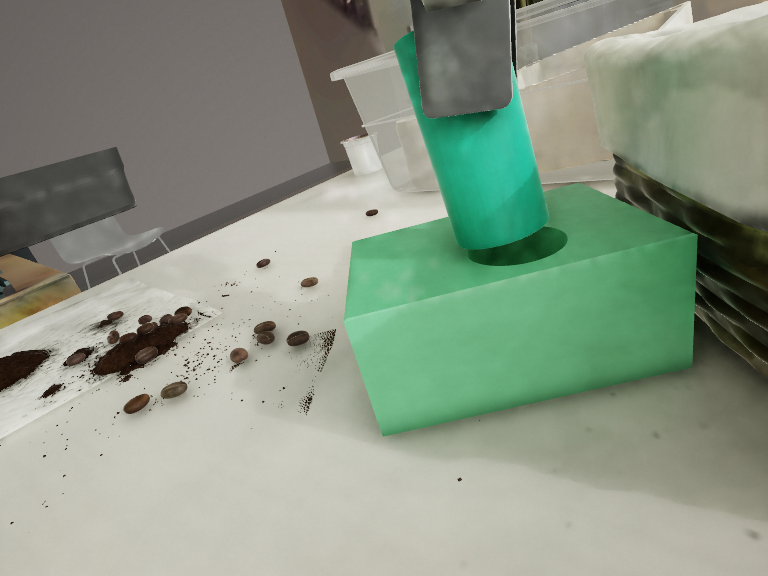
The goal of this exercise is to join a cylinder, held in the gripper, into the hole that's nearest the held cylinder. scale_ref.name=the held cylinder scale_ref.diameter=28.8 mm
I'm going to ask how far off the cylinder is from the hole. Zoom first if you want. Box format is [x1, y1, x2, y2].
[430, 50, 690, 310]
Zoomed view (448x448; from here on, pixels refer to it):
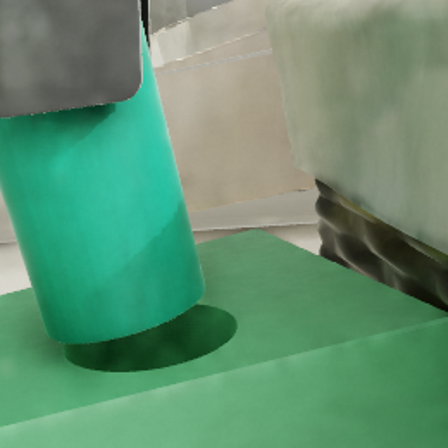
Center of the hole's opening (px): (146, 335)
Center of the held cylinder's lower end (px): (123, 310)
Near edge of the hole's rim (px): (152, 369)
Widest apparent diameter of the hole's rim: 176 px
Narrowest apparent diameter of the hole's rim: 64 px
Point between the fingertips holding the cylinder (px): (81, 101)
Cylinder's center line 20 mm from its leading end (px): (93, 204)
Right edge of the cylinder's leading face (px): (205, 287)
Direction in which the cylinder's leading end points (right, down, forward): [0.35, 0.87, 0.34]
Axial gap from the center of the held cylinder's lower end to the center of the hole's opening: 3.9 mm
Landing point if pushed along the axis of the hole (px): (126, 330)
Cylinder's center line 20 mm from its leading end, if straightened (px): (107, 201)
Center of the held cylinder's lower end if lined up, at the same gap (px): (143, 314)
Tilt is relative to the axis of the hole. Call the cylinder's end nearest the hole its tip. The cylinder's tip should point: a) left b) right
a
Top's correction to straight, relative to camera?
2° toward the camera.
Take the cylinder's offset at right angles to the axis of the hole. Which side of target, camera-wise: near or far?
Far.
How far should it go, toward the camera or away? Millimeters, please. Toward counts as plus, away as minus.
+3.9 mm
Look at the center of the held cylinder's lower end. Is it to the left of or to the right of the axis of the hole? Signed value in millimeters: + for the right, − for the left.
-3.3
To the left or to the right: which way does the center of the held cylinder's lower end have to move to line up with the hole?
Right
